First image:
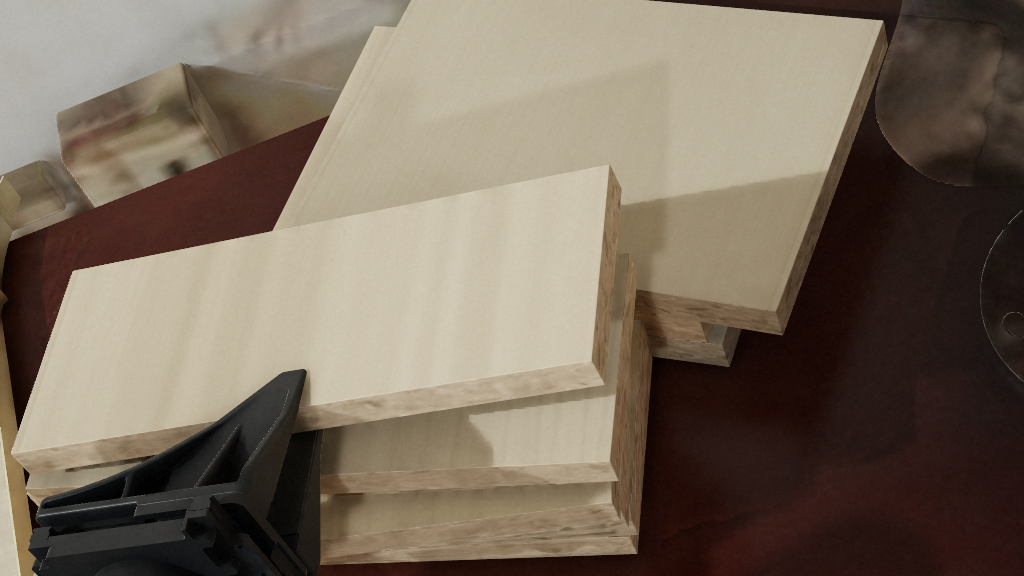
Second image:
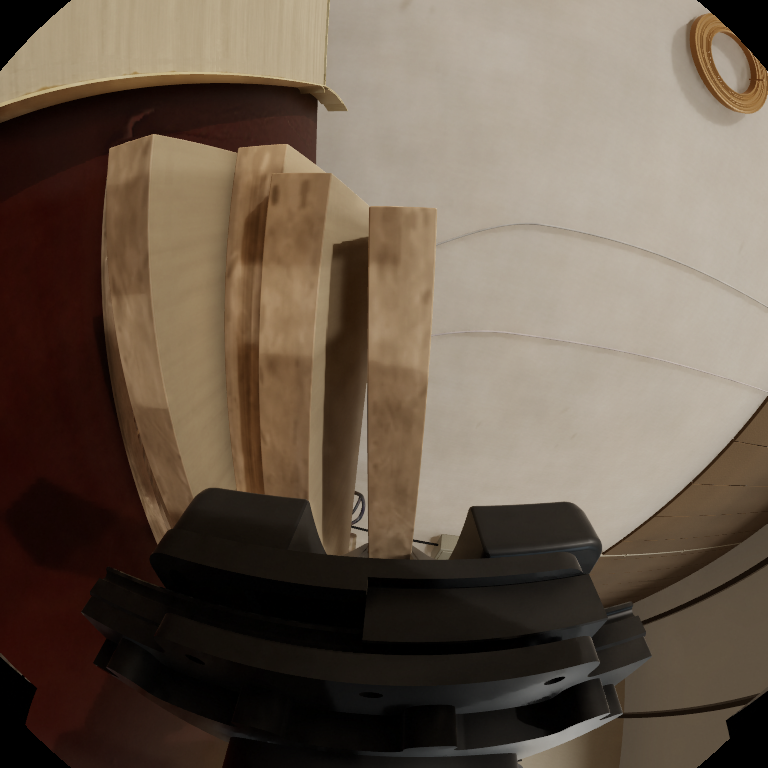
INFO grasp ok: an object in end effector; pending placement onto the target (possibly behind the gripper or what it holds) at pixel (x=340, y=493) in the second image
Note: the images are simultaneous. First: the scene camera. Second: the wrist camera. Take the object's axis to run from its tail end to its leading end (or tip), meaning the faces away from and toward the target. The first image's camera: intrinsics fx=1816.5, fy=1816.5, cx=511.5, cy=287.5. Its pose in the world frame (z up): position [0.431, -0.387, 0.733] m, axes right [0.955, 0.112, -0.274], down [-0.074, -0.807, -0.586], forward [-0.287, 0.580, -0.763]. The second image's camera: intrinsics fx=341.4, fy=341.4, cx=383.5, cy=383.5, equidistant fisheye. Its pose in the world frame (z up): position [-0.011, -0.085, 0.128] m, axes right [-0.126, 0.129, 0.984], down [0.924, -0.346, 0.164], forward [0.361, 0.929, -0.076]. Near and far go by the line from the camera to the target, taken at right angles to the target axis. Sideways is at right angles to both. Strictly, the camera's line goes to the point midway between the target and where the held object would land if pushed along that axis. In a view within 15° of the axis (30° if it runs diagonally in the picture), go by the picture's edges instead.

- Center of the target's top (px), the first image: (324, 371)
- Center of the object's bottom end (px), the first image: (321, 334)
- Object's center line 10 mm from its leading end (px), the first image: (312, 320)
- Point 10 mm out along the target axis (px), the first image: (316, 359)
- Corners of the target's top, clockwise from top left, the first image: (83, 296), (630, 251), (610, 462), (23, 490)
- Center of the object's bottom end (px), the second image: (378, 499)
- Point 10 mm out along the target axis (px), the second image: (358, 497)
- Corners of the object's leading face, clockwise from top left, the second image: (368, 205), (389, 229), (381, 568), (371, 677)
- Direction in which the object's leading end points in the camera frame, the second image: [-1.00, -0.04, 0.05]
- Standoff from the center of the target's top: 20 mm
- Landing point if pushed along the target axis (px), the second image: (342, 493)
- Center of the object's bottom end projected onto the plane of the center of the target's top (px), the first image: (337, 358)
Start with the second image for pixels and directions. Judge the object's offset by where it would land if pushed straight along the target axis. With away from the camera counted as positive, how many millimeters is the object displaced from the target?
9 mm
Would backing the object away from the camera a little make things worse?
Yes
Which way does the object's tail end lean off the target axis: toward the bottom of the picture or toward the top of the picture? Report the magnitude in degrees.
7° up
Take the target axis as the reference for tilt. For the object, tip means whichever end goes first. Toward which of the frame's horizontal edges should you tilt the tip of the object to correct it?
Toward the top edge
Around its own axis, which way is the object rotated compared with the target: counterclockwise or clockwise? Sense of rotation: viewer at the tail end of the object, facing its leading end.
Counterclockwise
